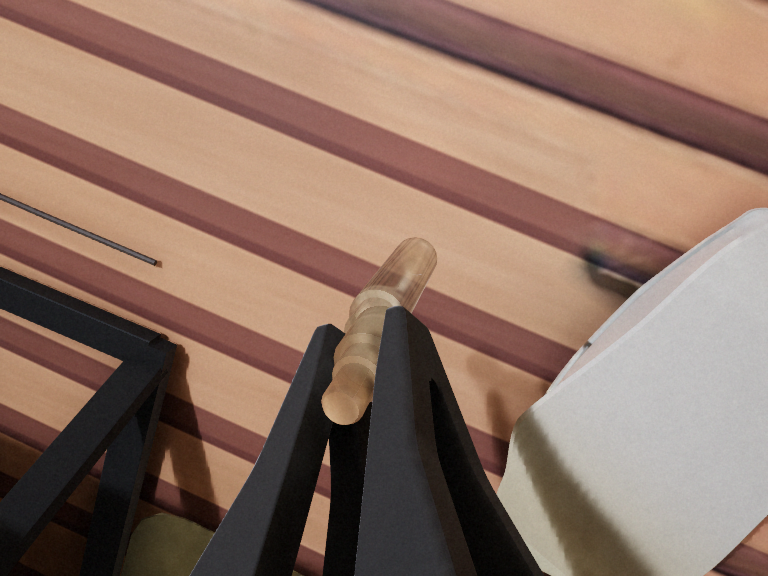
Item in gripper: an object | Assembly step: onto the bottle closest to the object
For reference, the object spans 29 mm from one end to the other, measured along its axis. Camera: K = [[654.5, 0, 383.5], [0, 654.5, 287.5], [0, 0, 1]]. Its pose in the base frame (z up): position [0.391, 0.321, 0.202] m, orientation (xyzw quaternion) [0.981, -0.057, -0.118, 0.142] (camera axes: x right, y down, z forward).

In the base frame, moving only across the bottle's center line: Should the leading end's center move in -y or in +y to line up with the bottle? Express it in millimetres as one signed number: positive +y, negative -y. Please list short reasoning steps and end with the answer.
Move right ≈ -4.9 mm, along [0.99, -0.15, 0.00]
Move down in the image ≈ 1.6 mm, along [-0.15, -0.99, 0.00]
y: -4.9 × -0.15 + 1.6 × -0.99 = -0.8 mm
So: -0.8
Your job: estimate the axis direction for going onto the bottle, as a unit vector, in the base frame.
[0.00, 0.00, -1.00]
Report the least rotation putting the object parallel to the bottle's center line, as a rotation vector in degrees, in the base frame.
[-6, 4, 0]
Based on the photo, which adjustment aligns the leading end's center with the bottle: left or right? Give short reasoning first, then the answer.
Leading end at (384, 335), bottle at (366, 333)
Gap along the axis ≈ 4.0 mm
Pushed straight on, it lands at (388, 328)
Its miss has a component of 21.6 px right
Scale that way ≈ 4.38 px/mm
Offset = 21.6 / 4.38 = 4.9 mm
So: left
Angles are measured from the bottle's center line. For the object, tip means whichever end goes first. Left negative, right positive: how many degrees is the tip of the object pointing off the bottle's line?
3°
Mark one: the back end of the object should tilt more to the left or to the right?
right
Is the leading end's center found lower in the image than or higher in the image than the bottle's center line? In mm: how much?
higher, 1.6 mm
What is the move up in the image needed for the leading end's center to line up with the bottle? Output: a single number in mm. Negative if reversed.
-1.6
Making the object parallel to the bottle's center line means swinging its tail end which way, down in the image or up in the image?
up
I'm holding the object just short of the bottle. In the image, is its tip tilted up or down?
Up
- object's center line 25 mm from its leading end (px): (347, 396)
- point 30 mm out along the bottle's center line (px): (326, 392)
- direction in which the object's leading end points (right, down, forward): [0.27, -0.39, 0.88]
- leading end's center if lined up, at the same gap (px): (362, 340)
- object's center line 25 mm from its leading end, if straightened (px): (354, 384)
